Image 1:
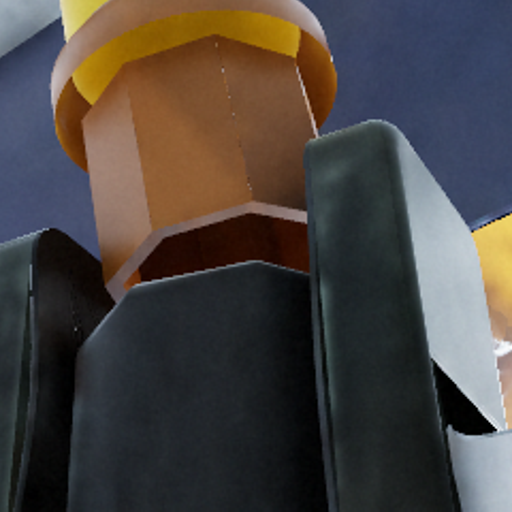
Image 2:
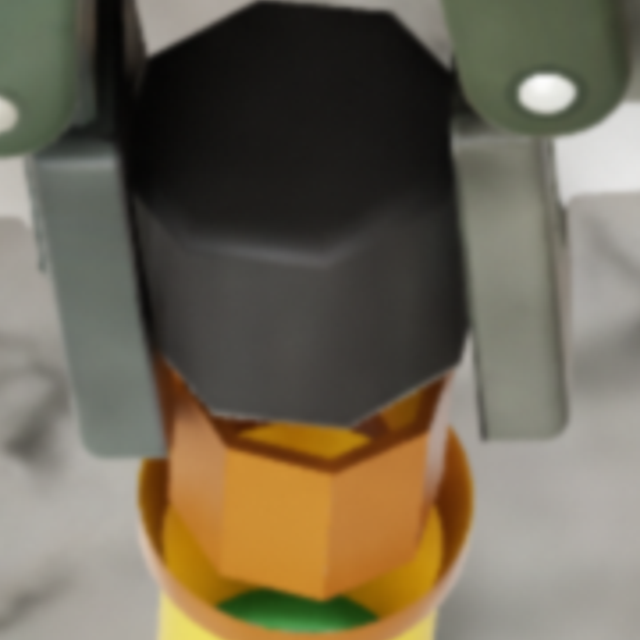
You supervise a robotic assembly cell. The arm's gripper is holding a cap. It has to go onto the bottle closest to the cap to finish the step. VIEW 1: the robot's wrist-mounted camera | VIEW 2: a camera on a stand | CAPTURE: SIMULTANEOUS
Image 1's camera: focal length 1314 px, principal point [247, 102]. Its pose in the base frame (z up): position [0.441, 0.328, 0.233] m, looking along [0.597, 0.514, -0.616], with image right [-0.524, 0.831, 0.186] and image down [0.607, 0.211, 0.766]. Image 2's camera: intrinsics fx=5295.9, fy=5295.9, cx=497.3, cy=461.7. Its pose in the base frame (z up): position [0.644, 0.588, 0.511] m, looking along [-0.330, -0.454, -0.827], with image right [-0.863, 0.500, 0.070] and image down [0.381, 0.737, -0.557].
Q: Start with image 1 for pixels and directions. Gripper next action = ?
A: Tilt the cap's rear end 8° to the right, pivoting on its leading end. Then push it straight on.
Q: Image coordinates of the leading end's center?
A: [241, 340]
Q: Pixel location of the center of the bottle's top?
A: [233, 276]
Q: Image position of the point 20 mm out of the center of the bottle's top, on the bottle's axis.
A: [280, 497]
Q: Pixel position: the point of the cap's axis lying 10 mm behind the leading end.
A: [245, 453]
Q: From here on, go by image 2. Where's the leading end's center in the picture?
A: [314, 306]
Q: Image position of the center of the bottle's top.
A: [315, 357]
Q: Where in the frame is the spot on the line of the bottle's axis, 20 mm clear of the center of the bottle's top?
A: [327, 202]
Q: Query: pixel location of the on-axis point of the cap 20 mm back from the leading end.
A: [292, 130]
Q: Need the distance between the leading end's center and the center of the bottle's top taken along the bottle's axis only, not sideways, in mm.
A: 6.2 mm
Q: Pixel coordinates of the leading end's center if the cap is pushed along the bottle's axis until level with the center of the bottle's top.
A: [311, 353]
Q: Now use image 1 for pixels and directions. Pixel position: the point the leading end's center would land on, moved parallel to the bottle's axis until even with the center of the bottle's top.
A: [228, 276]
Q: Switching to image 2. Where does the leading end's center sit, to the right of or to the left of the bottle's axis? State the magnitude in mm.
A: Left, 0.4 mm
